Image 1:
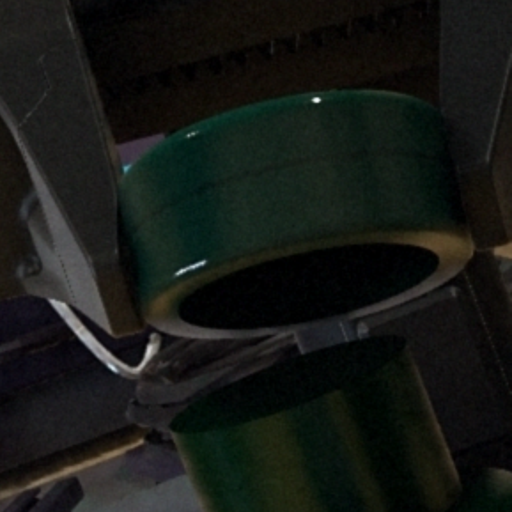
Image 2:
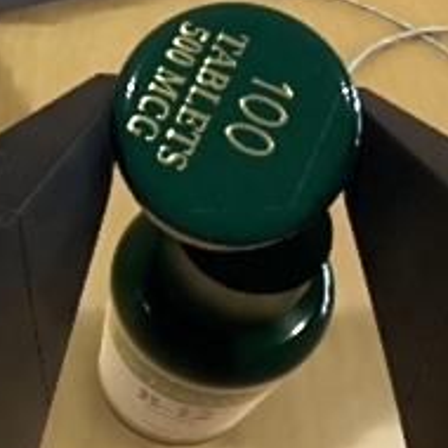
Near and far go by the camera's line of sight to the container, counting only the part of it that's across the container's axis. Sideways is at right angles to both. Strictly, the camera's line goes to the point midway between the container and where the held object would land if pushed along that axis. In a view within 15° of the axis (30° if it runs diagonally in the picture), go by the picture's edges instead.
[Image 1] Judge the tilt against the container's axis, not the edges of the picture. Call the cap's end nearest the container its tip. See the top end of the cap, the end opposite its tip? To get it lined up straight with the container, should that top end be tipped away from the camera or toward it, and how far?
Toward the camera, 24 degrees.
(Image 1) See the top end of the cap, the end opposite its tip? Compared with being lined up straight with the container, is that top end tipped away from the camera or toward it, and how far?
Away from the camera, 24 degrees.
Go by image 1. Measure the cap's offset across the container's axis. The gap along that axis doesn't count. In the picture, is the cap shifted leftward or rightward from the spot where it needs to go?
It's shifted rightward.
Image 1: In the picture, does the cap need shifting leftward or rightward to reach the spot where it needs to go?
It needs shifting leftward.
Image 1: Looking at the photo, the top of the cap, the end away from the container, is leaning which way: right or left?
right
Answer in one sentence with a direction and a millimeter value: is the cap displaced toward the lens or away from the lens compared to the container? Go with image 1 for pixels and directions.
It is displaced 9.6 mm toward the lens.
